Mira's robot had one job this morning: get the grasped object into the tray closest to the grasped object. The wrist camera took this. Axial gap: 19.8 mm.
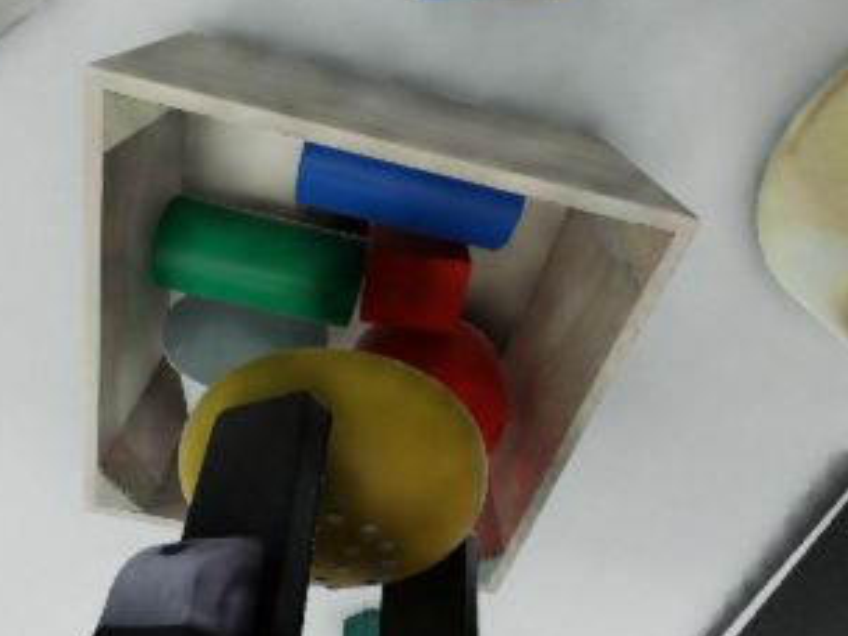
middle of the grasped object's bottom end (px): (335, 450)
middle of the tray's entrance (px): (339, 392)
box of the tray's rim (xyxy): [95, 88, 682, 583]
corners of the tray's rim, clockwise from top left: (103, 88), (682, 232), (486, 583), (95, 506)
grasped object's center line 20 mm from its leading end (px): (325, 533)
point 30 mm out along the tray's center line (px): (327, 484)
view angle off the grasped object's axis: 53°
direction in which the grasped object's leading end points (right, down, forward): [0.07, -0.61, 0.79]
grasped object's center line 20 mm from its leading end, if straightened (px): (326, 525)
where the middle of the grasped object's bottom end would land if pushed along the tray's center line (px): (342, 394)
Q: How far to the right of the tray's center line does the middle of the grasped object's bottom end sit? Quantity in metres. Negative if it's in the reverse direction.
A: 0.0008
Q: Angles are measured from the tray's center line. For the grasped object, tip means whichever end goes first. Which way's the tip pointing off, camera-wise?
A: Toward the camera.
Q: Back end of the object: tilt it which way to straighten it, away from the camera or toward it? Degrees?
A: Toward the camera, 8°
